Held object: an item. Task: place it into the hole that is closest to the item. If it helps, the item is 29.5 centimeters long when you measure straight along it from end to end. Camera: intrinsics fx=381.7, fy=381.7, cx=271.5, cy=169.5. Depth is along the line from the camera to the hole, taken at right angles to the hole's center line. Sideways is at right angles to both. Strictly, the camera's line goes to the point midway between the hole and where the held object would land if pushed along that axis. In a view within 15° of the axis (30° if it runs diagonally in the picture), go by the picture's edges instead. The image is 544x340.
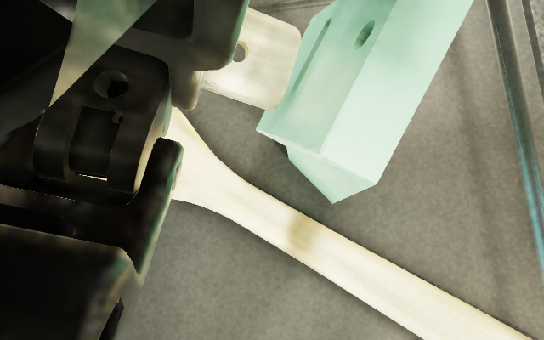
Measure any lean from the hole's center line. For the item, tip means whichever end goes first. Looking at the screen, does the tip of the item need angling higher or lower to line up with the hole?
Lower
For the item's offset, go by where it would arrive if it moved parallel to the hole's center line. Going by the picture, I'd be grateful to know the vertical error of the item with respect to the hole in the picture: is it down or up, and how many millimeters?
Down, 7.0 mm
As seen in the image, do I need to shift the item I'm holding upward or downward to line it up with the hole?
upward
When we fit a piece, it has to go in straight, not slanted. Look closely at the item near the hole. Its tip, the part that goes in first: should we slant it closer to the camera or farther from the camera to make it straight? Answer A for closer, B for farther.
A
